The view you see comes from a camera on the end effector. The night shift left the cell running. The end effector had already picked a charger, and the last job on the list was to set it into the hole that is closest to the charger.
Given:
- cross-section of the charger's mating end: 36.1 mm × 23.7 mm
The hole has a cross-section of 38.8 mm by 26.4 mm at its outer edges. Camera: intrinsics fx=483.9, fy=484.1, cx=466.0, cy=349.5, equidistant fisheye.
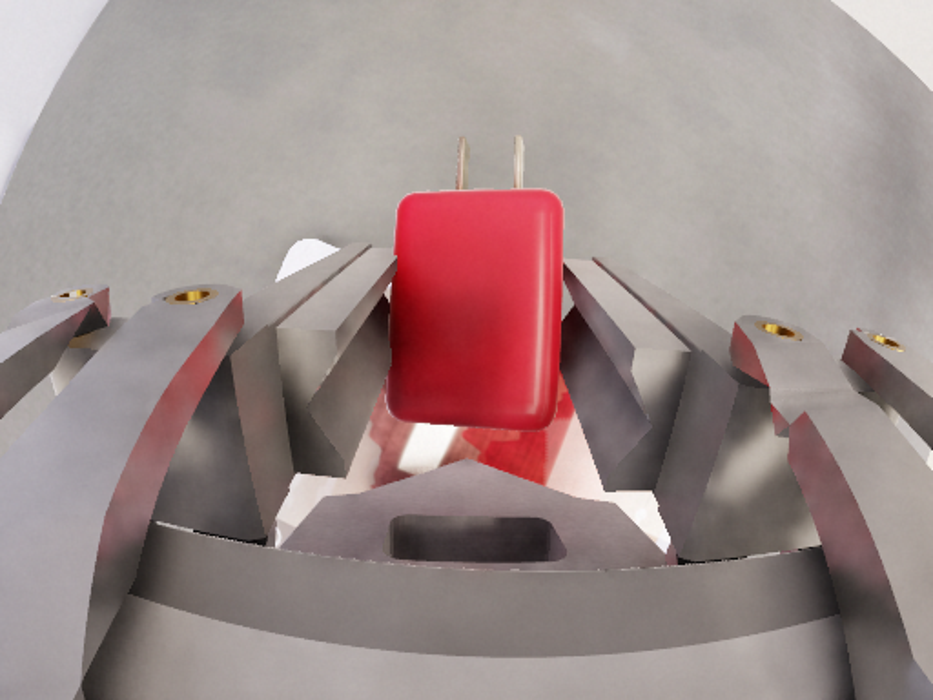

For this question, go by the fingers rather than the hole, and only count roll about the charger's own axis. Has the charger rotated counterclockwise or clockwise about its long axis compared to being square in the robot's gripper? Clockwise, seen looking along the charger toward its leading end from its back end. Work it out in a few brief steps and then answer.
Across its leading end, its midline runs from (401, 416) to (550, 427)
Square in the fingers, that would run from (397, 418) to (549, 424)
So it's rolled about 12° clockwise
Answer: Clockwise

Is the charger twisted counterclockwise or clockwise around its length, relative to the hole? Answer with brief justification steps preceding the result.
Across its leading end, its midline runs from (401, 416) to (550, 427)
Matched to the hole, that would run from (397, 418) to (549, 424)
So it's rolled about 13° clockwise
Answer: Clockwise

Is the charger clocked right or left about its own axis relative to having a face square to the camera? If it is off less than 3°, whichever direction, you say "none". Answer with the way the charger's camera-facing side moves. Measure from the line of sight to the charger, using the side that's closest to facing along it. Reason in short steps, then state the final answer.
Across its leading end, its midline runs from (401, 416) to (550, 427)
Square to the camera, that would run from (397, 418) to (549, 424)
So it's rolled about 11° left
Answer: Left

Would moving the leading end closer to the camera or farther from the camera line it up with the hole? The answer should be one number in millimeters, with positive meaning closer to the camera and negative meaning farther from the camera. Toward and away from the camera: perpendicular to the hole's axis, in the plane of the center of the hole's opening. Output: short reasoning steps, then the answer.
Leading end at (473, 422), hole at (473, 536)
Gap along the axis ≈ 25.4 mm
Pushed straight in, it lands at (470, 530)
Its miss has a component of 6.3 px farther from the camera
Scale that way ≈ 1.67 px/mm
Offset = 6.3 / 1.67 = 3.8 mm
Answer: +3.8

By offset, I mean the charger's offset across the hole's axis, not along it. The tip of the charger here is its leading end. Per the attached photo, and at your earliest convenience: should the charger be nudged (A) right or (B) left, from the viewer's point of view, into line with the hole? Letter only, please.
A

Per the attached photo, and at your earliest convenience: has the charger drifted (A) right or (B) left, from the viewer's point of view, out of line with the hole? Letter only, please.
B

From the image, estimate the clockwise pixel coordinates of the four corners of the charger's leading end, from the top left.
(384, 423), (415, 410), (552, 419), (548, 436)

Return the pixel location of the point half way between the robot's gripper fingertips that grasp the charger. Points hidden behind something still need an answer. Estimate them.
(479, 298)

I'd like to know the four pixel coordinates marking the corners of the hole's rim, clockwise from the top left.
(393, 513), (549, 516), (572, 561), (376, 558)

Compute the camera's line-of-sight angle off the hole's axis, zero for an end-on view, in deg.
67

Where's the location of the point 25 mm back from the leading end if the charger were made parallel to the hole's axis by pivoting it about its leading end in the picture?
(477, 307)
